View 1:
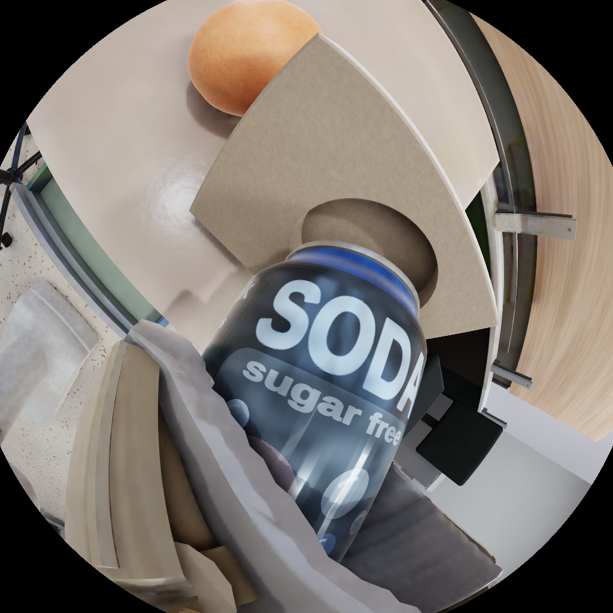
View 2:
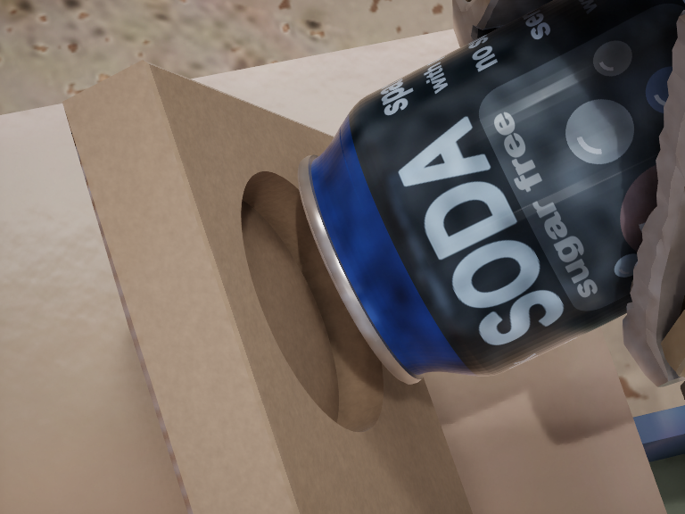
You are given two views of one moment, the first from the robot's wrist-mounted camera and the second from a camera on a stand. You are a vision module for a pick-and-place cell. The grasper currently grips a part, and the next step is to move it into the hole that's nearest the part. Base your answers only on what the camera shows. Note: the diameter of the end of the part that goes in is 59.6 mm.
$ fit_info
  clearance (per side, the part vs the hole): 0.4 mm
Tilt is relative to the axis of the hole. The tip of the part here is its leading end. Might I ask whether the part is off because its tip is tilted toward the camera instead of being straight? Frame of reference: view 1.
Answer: Yes
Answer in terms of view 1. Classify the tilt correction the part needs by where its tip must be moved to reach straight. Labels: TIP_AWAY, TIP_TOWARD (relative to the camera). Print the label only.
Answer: TIP_AWAY
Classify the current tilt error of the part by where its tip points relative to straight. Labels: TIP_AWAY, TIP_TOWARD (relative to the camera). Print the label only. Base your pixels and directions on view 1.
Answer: TIP_TOWARD
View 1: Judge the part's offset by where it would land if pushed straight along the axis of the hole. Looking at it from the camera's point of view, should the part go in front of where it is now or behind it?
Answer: front
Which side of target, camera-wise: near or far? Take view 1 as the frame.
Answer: Far.
